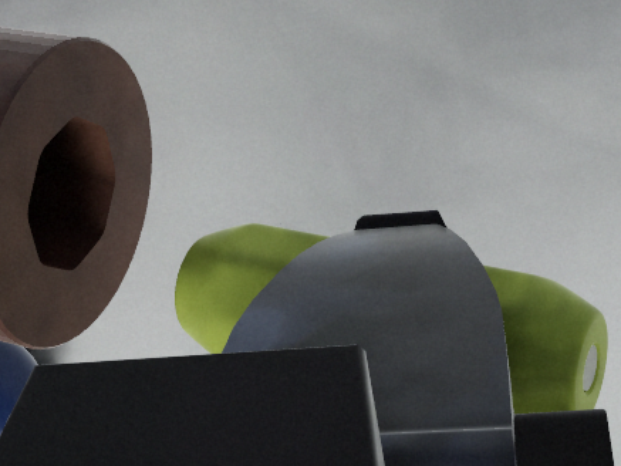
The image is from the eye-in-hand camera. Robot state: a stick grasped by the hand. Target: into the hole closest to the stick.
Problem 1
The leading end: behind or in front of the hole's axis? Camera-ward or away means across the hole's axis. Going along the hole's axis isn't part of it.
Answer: behind
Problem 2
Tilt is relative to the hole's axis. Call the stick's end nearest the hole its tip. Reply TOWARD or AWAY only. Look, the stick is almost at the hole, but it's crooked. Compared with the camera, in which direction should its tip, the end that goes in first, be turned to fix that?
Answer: TOWARD
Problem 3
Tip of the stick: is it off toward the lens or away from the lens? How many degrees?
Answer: Away from the lens, 4°
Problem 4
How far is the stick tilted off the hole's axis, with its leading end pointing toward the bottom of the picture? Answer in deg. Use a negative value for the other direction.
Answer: 0
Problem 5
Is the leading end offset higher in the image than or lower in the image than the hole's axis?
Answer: lower
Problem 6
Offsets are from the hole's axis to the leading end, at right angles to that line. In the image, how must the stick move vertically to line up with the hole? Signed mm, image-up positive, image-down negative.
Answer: +8 mm
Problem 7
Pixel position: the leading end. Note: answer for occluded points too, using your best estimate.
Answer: [199, 284]
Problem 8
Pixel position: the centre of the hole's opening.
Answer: [73, 194]
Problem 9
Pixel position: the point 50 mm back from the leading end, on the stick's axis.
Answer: [573, 364]
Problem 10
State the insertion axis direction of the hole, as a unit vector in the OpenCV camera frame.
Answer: [-0.87, -0.14, 0.47]
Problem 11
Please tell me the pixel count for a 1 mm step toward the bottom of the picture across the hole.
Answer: 7.4
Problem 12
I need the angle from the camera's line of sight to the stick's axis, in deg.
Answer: 60°
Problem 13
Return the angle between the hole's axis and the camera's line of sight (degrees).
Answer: 58°
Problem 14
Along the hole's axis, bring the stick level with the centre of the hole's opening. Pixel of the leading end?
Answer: [81, 258]
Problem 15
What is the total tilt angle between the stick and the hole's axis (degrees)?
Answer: 4°
